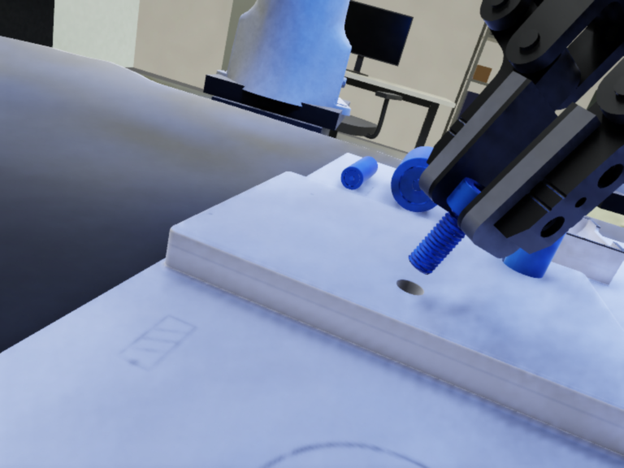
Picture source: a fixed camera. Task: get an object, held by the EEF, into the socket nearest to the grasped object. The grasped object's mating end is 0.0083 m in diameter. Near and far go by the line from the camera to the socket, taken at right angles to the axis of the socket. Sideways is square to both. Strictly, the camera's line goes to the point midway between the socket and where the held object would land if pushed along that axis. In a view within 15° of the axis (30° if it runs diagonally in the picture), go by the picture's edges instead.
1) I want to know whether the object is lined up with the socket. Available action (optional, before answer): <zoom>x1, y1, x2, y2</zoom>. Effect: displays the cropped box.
<zoom>370, 190, 510, 330</zoom>
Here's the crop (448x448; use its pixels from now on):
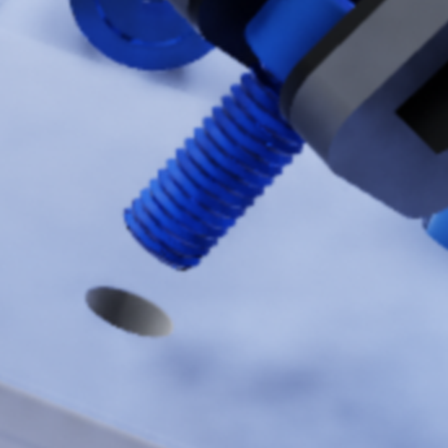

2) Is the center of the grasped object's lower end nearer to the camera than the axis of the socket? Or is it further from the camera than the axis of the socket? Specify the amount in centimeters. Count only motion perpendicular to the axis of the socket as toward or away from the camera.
0.62 cm nearer

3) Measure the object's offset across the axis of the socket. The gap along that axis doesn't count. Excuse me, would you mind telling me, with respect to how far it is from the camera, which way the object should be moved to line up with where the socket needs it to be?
Farther from the camera

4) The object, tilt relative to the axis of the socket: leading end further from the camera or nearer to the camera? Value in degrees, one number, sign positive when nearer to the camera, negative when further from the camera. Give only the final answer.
-2

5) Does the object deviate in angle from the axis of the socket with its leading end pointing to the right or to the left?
Left

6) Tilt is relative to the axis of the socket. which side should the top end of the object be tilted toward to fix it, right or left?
left
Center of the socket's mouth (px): (129, 310)
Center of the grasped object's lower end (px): (157, 241)
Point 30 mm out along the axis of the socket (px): (239, 33)
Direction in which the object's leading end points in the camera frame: [-0.51, 0.73, 0.46]
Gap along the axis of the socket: 1.05 cm
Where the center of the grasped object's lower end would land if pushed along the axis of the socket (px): (119, 335)
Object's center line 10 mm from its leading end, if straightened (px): (195, 145)
